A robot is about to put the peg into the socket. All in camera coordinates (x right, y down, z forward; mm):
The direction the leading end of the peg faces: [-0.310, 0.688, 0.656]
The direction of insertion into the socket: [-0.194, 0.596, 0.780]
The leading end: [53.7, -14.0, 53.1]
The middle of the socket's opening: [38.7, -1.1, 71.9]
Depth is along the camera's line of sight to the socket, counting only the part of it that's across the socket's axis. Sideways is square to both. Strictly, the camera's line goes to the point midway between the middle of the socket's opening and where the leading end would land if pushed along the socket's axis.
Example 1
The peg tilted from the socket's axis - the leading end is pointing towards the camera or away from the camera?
Towards
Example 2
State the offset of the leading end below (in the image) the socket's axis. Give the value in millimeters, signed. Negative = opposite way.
7
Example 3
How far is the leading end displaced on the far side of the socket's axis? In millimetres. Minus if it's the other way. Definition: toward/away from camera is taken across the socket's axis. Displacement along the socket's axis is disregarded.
7
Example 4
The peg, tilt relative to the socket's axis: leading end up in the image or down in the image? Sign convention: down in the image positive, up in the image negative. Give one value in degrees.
2
